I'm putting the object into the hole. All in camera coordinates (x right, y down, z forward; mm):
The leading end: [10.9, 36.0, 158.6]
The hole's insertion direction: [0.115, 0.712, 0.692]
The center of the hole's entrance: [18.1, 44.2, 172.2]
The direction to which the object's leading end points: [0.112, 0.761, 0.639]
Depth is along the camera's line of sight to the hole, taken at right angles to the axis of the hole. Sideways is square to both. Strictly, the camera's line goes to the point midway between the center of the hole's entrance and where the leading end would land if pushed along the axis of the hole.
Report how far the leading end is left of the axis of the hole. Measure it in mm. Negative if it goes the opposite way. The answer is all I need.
+5.4

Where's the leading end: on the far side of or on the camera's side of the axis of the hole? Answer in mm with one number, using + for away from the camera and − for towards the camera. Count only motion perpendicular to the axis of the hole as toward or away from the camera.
-4.0

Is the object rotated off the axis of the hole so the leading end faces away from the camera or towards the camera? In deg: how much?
4 degrees towards
